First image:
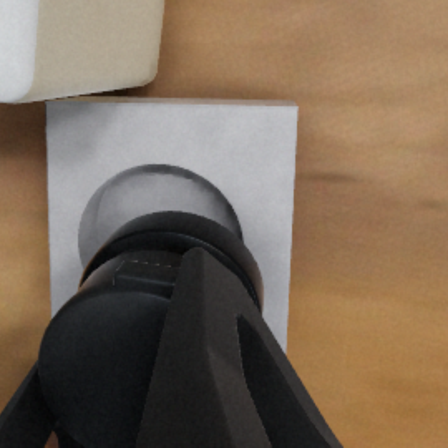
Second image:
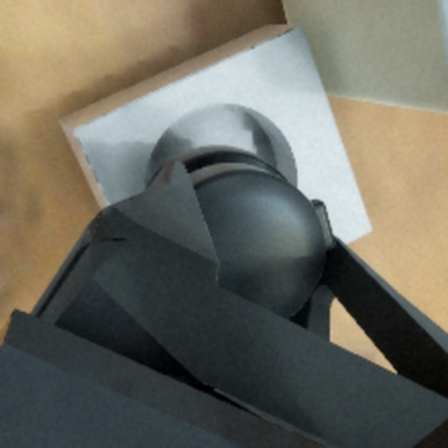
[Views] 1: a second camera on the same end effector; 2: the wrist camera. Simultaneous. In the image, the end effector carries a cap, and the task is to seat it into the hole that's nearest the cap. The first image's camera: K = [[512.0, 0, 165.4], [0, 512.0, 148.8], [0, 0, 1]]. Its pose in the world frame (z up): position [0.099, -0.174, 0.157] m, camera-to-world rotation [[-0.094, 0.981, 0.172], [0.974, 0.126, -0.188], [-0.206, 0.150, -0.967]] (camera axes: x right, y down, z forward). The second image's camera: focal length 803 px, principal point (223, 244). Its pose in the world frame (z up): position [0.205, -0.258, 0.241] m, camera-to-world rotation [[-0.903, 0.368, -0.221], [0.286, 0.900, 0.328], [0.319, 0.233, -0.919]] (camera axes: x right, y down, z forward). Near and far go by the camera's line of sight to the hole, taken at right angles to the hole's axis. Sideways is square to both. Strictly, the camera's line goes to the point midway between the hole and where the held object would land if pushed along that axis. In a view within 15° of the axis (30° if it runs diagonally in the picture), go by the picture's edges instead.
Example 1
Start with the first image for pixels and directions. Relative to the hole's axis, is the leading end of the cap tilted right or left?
left

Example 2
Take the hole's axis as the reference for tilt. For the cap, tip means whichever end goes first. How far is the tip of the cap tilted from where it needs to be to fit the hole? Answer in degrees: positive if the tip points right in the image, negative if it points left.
-4.0°

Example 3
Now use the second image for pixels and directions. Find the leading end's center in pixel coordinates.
(215, 222)

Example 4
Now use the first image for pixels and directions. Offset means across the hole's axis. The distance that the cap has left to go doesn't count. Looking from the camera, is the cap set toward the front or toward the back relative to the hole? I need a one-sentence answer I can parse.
It is set toward the back.

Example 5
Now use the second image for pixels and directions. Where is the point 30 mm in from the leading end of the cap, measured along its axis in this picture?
(241, 256)

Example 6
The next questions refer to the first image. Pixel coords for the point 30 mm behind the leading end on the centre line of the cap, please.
(150, 368)

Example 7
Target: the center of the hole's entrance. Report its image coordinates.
(158, 246)

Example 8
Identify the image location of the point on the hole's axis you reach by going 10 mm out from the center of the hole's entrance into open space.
(149, 259)

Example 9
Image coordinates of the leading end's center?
(175, 289)

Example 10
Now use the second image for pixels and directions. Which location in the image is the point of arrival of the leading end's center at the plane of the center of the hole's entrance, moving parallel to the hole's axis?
(206, 216)

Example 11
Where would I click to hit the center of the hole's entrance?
(224, 184)

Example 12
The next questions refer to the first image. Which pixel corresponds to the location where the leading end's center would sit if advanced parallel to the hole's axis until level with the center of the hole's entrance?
(181, 277)

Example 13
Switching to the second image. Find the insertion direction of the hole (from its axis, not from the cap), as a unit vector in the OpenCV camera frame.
[-0.32, -0.23, 0.92]

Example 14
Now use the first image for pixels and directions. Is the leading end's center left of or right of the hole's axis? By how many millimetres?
right, 9.5 mm

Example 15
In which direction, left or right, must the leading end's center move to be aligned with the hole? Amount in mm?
left, 9.5 mm

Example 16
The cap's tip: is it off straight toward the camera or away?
Toward, by 5.4°.

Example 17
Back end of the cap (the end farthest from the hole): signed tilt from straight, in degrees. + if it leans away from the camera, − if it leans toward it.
5.4°

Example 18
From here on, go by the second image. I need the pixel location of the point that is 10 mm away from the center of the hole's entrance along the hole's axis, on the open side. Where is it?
(235, 190)

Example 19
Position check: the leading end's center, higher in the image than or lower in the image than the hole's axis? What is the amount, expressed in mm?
lower, 10.6 mm

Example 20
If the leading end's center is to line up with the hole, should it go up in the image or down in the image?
up

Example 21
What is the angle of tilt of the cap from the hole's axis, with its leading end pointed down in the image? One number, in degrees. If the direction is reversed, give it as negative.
-6.1

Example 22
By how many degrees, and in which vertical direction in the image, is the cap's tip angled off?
6.1° up
